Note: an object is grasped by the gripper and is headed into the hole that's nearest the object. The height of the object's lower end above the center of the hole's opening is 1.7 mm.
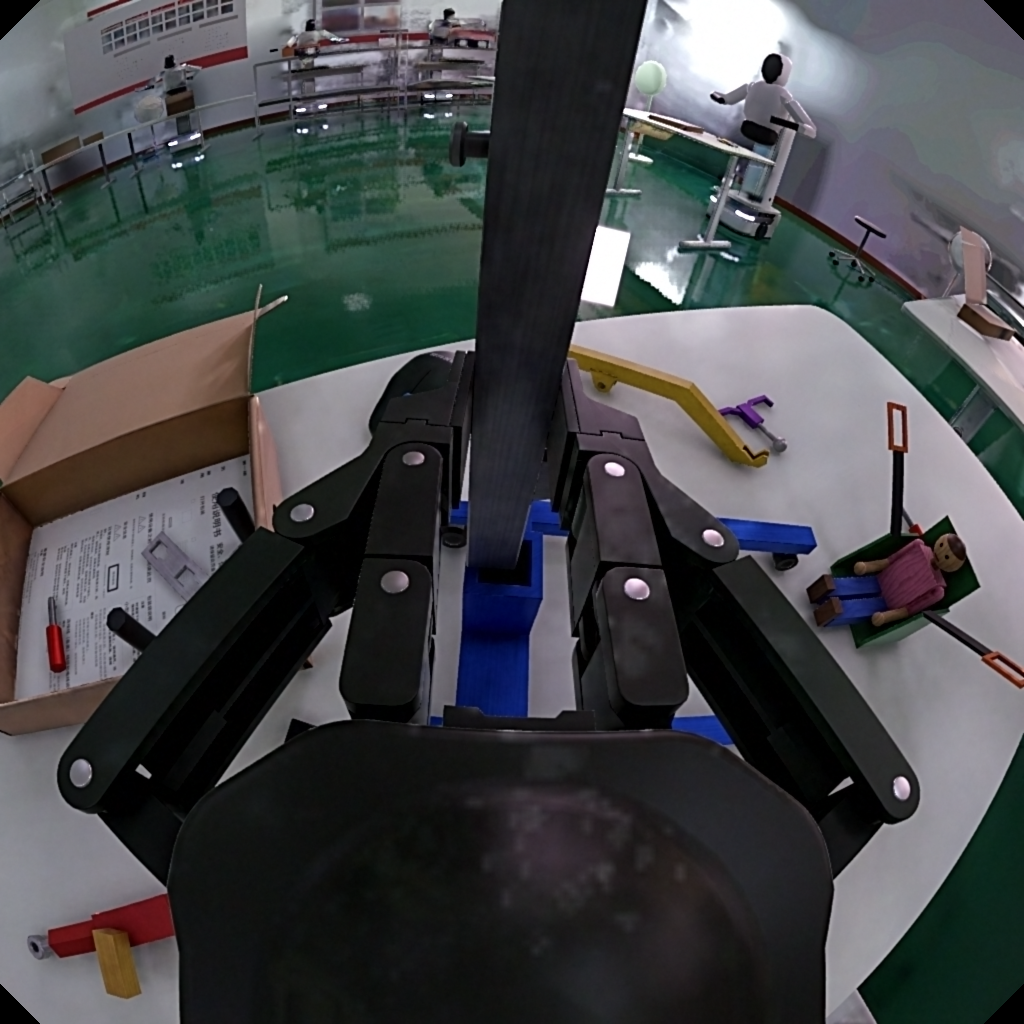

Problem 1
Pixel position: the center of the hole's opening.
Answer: (504, 561)
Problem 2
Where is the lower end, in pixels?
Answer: (491, 547)
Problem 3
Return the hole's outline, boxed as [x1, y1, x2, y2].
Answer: [476, 537, 530, 586]
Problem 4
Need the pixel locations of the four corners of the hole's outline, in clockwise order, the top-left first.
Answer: (480, 537), (530, 541), (529, 586), (476, 581)
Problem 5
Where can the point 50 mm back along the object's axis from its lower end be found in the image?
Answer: (501, 477)
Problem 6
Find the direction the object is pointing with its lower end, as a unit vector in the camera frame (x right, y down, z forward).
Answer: [-0.10, 0.52, 0.85]
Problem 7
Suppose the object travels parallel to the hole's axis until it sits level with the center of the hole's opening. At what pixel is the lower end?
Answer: (491, 549)
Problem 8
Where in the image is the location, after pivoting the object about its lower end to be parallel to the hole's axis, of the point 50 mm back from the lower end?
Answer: (501, 468)
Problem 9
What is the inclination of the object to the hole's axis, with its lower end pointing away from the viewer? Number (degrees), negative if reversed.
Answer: 4
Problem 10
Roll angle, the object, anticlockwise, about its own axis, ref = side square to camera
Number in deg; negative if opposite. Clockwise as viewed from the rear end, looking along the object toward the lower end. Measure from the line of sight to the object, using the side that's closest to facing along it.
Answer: 4
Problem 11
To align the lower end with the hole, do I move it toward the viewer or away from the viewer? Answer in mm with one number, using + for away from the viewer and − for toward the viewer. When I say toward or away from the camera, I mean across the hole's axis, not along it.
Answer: -4.5
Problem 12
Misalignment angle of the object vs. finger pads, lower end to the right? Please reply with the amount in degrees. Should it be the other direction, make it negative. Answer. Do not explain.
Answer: 0
